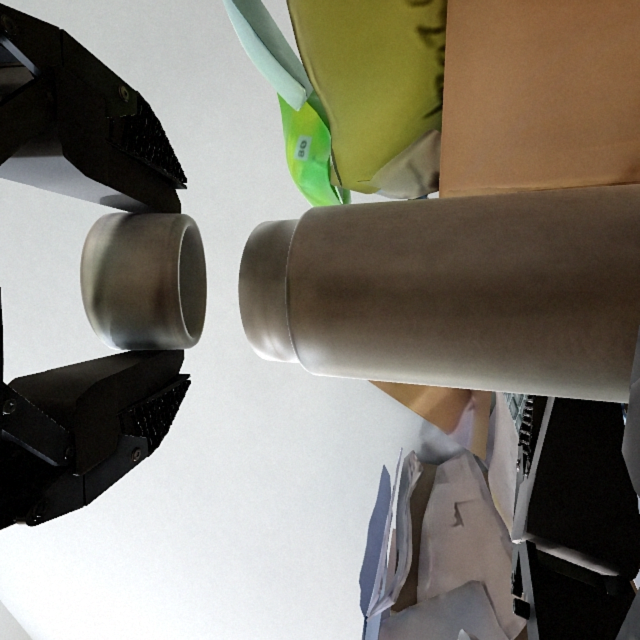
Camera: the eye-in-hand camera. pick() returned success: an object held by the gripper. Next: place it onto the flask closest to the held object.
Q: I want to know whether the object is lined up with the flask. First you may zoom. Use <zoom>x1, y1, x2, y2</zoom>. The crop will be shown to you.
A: <zoom>10, 140, 360, 490</zoom>
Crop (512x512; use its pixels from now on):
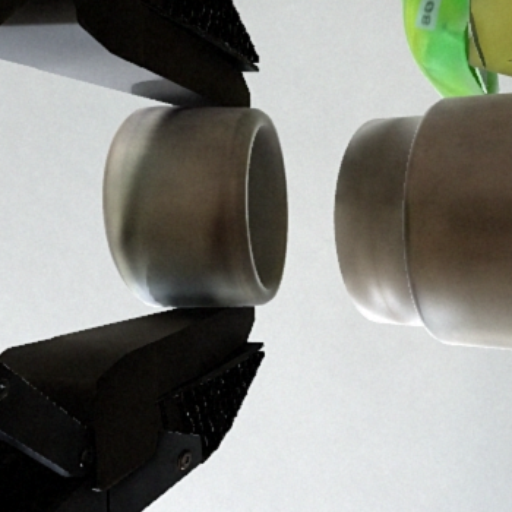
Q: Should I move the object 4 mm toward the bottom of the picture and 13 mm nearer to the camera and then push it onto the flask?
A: Not yet. Tilt the object's back end 25.5° further from the camera, pivoting on its leading end. Then make that move, and slide it straight on.
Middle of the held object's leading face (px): (270, 208)
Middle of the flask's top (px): (385, 222)
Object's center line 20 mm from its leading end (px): (204, 208)
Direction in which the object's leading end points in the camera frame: [0.99, -0.01, 0.12]
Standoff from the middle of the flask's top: 47 mm
